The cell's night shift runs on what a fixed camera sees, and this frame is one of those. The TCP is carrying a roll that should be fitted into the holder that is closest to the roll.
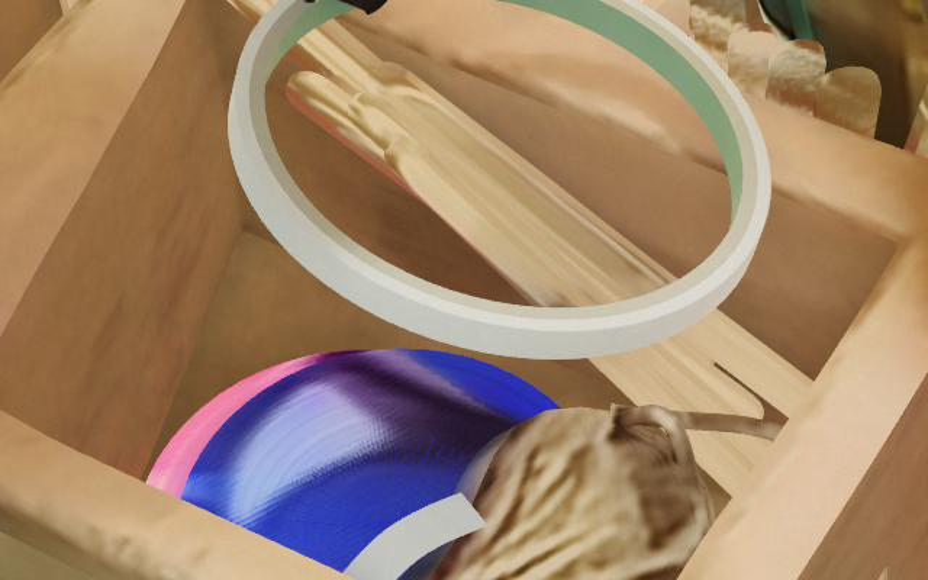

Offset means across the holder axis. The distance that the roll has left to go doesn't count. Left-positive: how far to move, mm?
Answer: 15 mm

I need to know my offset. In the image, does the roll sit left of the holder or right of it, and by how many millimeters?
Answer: Right of it, 15 mm

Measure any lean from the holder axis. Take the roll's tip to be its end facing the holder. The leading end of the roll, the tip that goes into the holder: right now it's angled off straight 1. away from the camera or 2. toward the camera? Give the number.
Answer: 2

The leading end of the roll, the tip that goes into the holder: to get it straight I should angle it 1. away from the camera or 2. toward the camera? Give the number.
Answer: 1

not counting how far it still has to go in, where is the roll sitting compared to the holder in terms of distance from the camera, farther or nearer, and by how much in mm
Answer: farther, 5 mm

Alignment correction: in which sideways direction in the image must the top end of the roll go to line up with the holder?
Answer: Left

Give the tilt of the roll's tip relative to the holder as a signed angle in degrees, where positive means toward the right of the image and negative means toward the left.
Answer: -16°

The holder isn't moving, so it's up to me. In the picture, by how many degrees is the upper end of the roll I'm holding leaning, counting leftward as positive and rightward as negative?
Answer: -16°
